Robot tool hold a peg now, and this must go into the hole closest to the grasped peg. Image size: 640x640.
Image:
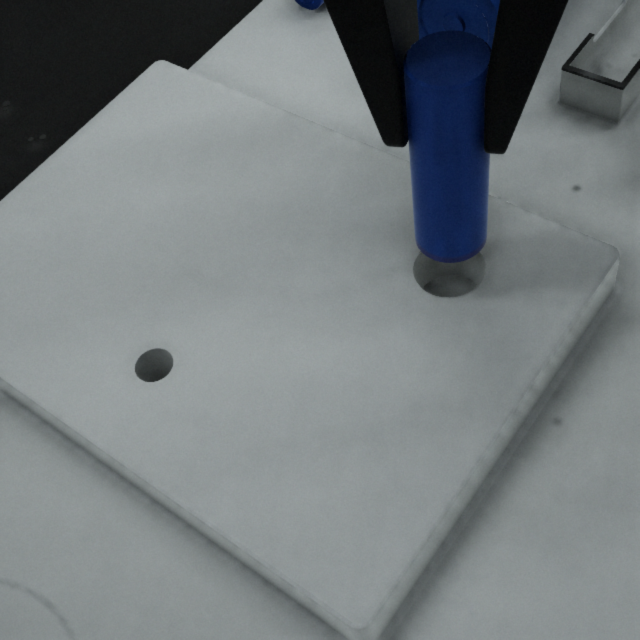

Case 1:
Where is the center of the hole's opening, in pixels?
[449, 267]
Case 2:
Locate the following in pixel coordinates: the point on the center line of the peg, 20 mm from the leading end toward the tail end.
[448, 174]
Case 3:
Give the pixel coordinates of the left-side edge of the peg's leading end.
[414, 238]
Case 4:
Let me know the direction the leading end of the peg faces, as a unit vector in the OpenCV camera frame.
[0.14, 0.56, 0.81]
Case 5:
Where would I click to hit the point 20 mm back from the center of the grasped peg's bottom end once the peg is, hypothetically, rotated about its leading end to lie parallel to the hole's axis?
[447, 174]
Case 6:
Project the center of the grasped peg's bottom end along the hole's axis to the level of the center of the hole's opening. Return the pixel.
[452, 270]
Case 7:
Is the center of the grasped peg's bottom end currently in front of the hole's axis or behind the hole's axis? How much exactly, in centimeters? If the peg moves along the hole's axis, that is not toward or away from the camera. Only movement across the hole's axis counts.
0.1 cm in front
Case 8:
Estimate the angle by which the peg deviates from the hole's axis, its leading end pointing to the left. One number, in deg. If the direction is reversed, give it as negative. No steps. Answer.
0
